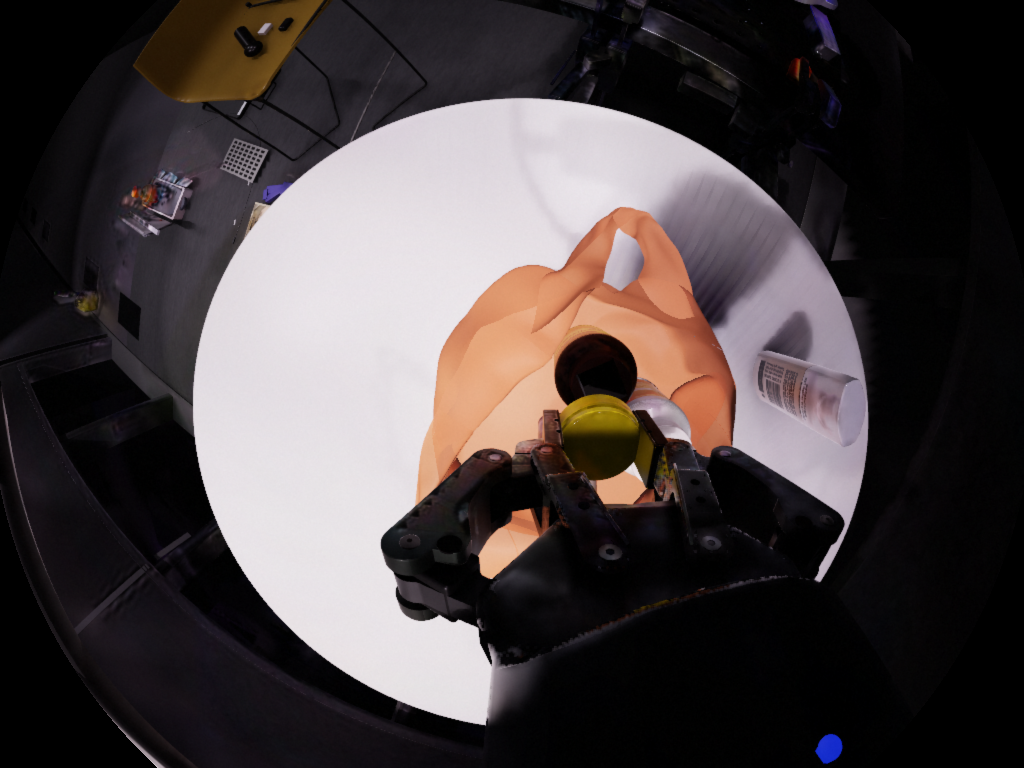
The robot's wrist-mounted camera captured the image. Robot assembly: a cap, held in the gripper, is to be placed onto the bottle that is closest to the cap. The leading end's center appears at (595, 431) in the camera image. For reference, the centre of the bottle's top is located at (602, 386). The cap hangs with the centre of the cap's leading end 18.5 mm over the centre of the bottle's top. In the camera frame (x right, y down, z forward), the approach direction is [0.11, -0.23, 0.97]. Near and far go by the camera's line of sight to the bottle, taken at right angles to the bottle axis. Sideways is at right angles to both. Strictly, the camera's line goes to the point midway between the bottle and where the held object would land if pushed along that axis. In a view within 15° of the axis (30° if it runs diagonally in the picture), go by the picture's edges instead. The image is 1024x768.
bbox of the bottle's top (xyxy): [572, 356, 632, 415]
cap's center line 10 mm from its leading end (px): (598, 443)
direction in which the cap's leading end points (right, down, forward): [0.05, -0.43, 0.90]
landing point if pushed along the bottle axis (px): (591, 419)
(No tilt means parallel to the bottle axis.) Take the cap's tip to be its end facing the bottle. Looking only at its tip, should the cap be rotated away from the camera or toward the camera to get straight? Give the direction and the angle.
Away from the camera, 12°
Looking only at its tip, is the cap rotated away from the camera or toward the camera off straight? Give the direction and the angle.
Toward the camera, 12°
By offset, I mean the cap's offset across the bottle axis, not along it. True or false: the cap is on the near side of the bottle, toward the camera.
False
